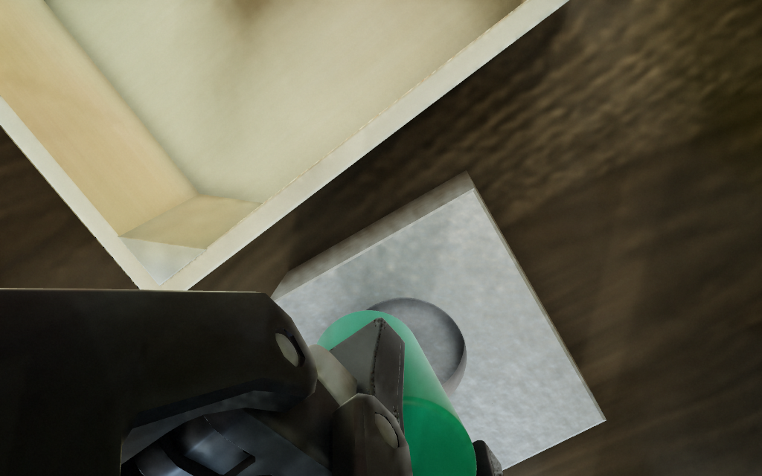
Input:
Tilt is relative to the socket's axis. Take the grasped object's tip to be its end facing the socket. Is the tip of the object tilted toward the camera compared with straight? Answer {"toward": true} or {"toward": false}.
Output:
{"toward": false}
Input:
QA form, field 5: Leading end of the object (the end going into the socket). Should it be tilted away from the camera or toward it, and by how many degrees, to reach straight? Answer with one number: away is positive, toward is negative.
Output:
-6°
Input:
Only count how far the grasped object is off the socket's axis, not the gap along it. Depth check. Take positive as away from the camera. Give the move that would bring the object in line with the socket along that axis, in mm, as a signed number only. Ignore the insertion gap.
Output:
+1.0
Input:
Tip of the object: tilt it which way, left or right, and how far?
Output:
9° to the right
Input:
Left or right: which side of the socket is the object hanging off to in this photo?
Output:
left
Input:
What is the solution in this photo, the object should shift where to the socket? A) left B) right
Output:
B
